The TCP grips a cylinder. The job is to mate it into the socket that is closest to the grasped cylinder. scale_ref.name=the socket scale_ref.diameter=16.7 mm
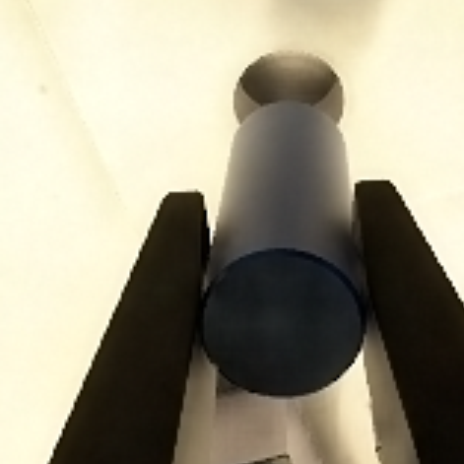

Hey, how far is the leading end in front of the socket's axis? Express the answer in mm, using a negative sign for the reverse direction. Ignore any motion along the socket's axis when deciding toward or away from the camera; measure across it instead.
+0.1
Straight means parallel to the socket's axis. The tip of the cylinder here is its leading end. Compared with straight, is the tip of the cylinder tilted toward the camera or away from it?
The tip is tilted 9° away from the camera.
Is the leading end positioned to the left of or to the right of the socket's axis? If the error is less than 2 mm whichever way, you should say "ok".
ok
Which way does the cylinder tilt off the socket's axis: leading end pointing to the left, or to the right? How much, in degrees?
Right, 1°
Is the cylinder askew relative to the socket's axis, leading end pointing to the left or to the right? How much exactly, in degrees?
Right, 1°
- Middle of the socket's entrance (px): (289, 101)
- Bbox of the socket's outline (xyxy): [233, 50, 343, 150]
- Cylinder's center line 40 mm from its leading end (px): (283, 285)
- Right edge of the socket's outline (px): (344, 99)
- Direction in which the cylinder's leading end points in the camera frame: [0.03, -0.34, 0.94]
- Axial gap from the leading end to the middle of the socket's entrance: 17.6 mm
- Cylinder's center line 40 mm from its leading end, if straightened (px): (295, 335)
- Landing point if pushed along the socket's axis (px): (286, 101)
